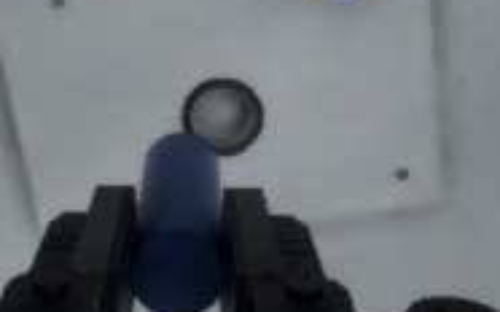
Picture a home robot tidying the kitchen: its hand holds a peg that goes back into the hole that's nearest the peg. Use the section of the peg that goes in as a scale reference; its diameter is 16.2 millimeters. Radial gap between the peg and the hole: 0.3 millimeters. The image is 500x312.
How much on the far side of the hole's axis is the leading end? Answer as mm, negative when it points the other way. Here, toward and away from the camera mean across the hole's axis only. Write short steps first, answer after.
Leading end at (181, 167), hole at (223, 118)
Gap along the axis ≈ 48.8 mm
Pushed straight in, it lands at (182, 98)
Its miss has a component of 22.2 px towards the camera
Scale that way ≈ 3.6 px/mm
Offset = 22.2 / 3.6 = 6.2 mm
Answer: -6.2
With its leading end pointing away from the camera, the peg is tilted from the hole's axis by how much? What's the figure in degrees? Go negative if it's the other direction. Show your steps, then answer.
If it were straight, the peg would be seen about 22° from end-on
It's seen about 20° from end-on
Its rear end leans 22 - 20 = 2° towards the camera, so its leading end points away from the camera
Answer: 2
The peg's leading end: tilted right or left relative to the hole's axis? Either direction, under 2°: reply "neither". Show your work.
Leading end at (181, 167)
30 mm back along its center line: (178, 224)
If it were straight, that would be at (181, 228)
The difference has a component of 1.9 px left
At about 5.46 px/mm, that's 1.9 / 5.46 = 0.3 mm
Its rear end leans asin(0.3 / 30) = 1° that way, so its leading end points right
Answer: neither
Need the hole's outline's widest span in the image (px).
64
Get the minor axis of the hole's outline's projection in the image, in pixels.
60
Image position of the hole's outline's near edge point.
(221, 87)
